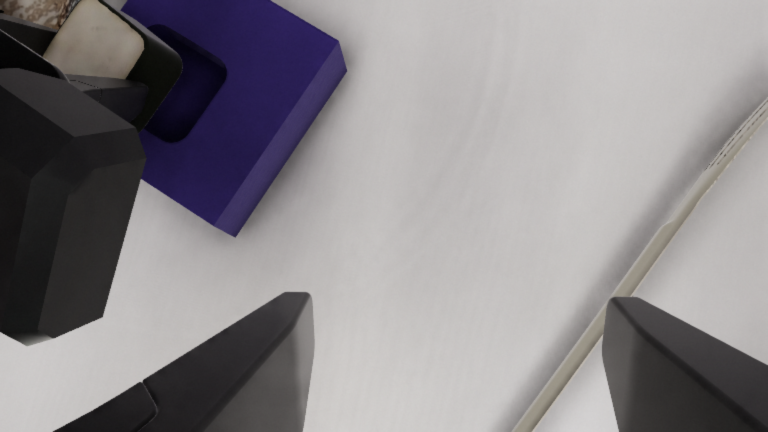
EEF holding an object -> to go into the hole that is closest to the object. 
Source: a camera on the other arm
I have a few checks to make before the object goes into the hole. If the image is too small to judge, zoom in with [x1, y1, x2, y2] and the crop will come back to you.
[30, 0, 330, 300]
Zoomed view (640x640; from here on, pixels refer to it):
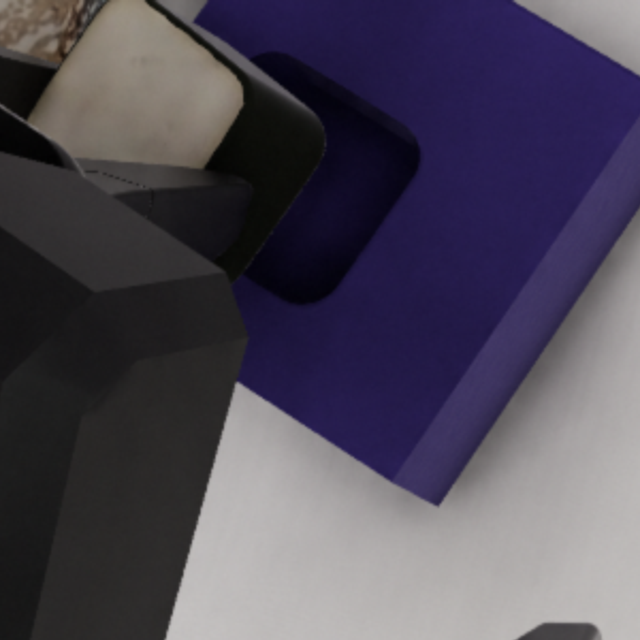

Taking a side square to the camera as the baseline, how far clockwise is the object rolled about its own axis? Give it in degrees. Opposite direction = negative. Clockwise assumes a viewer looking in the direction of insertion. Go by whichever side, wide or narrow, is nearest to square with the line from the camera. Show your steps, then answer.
Across its bottom, its midline runs from (154, 249) to (273, 79)
Square to the camera, that would run from (168, 259) to (259, 70)
So it's rolled about 11° clockwise
Final answer: 11

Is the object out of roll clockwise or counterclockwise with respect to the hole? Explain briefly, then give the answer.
Across its bottom, its midline runs from (154, 249) to (273, 79)
Matched to the hole, that would run from (162, 255) to (265, 73)
So it's rolled about 6° clockwise
Final answer: Clockwise

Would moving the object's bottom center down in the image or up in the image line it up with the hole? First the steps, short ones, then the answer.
Bottom at (214, 165), hole at (287, 176)
Gap along the axis ≈ 9.1 mm
Pushed straight in, it lands at (232, 181)
Its miss has a component of 4.6 px down in the image
Scale that way ≈ 4.89 px/mm
Offset = 4.6 / 4.89 = 0.9 mm
Final answer: Up

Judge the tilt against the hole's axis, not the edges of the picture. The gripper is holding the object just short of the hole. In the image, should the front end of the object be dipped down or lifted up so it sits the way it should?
down

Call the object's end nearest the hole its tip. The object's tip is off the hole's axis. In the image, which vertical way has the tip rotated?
Up

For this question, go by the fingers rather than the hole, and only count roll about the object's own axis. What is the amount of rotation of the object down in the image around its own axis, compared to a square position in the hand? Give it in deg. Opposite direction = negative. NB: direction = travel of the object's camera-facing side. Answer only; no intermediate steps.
6

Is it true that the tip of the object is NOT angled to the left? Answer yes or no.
yes

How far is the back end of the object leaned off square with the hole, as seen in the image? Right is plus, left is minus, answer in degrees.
-15°

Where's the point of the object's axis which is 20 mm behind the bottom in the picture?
(141, 129)

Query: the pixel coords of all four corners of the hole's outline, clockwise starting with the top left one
(261, 36), (436, 143), (314, 320), (138, 208)

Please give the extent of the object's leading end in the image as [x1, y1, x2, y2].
[90, 25, 344, 309]

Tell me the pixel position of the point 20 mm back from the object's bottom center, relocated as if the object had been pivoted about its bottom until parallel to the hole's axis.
(168, 124)
